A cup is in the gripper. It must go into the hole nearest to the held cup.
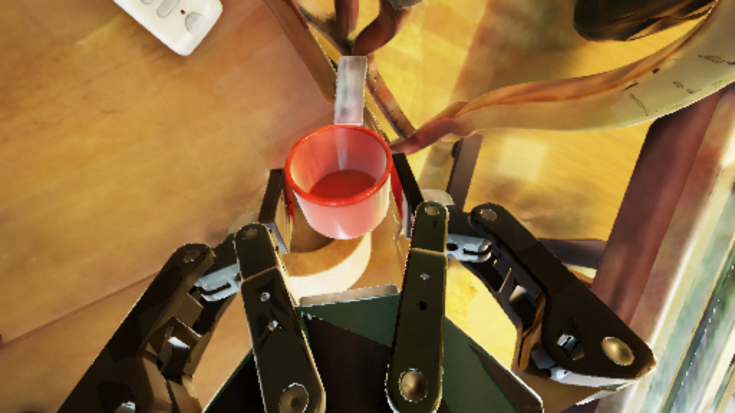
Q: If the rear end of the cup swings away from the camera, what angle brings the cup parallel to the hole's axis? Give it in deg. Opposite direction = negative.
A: 0
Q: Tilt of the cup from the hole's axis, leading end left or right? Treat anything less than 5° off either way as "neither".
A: neither
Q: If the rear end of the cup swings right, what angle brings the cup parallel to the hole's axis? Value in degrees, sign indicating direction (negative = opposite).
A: +1
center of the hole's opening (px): (306, 215)
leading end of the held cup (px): (346, 201)
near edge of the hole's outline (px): (313, 251)
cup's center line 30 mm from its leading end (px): (339, 166)
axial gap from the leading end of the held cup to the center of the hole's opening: 10.7 mm
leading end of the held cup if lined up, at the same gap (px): (302, 205)
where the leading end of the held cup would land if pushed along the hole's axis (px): (347, 211)
